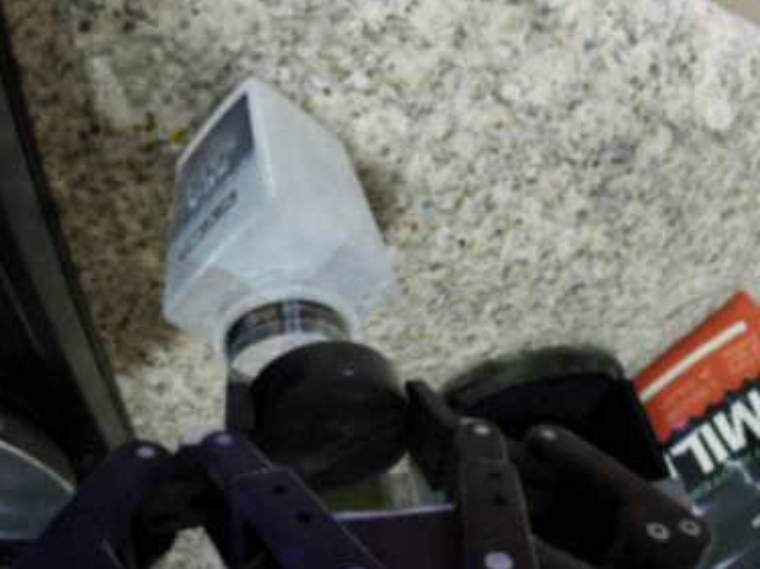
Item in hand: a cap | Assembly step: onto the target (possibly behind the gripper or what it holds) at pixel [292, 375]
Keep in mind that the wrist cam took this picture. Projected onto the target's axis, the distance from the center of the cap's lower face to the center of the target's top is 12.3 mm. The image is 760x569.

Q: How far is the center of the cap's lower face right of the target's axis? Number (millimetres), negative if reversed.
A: 9.9
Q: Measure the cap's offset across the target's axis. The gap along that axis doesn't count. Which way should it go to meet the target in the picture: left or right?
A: Left
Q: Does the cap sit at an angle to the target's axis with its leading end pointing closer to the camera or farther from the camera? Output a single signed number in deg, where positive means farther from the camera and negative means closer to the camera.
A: 13
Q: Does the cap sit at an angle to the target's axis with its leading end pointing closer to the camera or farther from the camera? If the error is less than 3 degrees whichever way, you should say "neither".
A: Farther
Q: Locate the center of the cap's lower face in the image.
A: (324, 402)
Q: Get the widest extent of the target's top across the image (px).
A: 137
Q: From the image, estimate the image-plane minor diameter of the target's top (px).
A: 80
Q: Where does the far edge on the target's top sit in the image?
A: (298, 410)
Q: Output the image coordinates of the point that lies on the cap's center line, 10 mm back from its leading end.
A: (328, 423)
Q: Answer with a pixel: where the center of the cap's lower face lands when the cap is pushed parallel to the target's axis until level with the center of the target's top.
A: (320, 374)
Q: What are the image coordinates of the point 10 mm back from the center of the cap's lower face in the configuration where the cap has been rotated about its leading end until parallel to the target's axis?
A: (329, 427)
